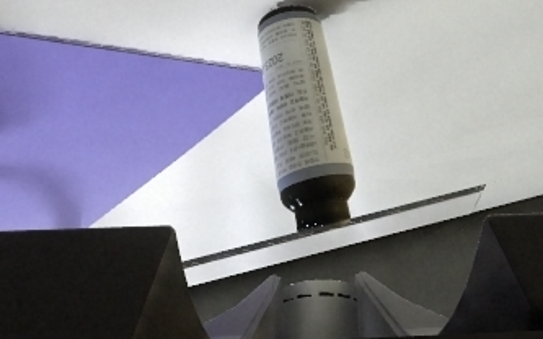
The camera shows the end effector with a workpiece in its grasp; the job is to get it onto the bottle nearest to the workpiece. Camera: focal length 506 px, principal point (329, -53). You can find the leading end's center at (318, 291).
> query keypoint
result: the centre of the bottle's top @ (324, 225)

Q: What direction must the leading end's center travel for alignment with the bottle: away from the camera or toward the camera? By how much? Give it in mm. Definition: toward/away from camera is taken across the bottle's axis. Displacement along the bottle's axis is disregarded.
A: Can't tell exactly from this view: somewhere between 5.0 mm toward and 6.0 mm away. A closer look or another angle would help.
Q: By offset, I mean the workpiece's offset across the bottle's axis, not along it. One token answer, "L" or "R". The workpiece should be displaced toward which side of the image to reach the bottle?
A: R
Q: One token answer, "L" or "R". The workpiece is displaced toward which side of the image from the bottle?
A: L
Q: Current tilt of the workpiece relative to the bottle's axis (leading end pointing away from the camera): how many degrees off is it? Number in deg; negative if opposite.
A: 10
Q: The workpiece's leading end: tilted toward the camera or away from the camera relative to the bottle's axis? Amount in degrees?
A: Away, 10 degrees
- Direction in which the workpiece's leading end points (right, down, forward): [-0.03, -0.67, 0.74]
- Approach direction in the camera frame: [-0.20, -0.77, 0.60]
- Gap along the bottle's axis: 15.1 mm
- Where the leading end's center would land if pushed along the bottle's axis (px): (309, 230)
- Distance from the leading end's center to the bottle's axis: 4.9 mm
